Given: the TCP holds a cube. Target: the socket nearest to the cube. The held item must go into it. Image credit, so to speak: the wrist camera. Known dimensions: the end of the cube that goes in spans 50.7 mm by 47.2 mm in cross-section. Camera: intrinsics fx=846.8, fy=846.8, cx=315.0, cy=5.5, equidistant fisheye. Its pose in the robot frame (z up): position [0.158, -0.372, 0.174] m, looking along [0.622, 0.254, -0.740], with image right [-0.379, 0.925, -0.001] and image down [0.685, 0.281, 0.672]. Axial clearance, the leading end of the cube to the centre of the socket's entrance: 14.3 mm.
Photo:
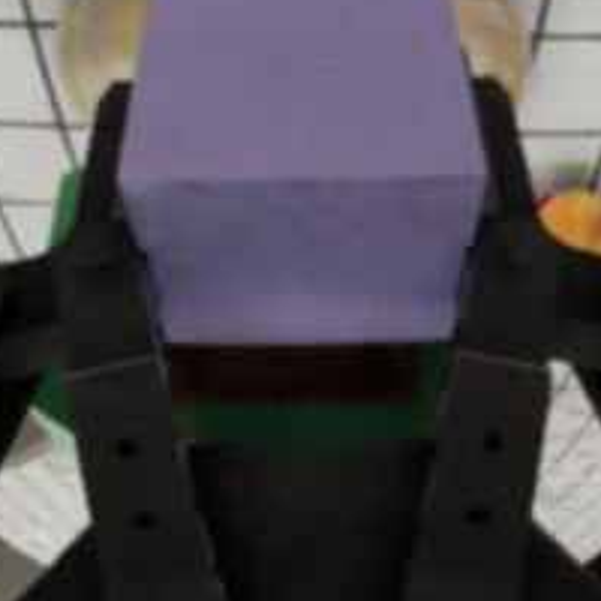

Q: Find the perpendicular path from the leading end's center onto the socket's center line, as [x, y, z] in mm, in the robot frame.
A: [2.9, -7.3, 2.3]

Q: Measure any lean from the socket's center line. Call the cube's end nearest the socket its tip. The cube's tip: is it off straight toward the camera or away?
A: Toward, by 2°.

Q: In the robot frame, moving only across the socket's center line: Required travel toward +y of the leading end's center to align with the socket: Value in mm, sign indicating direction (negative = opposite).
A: -7.3

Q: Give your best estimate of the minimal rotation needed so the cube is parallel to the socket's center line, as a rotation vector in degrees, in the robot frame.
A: [-1, 1, 0]

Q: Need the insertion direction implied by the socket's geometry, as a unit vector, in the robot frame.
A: [0.93, 0.37, 0.00]

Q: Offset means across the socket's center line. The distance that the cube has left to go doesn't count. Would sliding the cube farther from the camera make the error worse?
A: Yes

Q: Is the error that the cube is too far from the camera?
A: Yes
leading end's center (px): (307, 237)
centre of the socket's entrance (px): (268, 283)
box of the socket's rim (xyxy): [127, 184, 408, 393]
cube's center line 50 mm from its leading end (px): (307, 47)
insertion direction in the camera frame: [-0.01, 0.74, 0.67]
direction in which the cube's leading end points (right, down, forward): [-0.01, 0.76, 0.65]
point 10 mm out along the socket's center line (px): (266, 258)
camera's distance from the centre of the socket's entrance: 17.4 cm
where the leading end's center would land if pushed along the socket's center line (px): (307, 274)
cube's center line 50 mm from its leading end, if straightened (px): (307, 54)
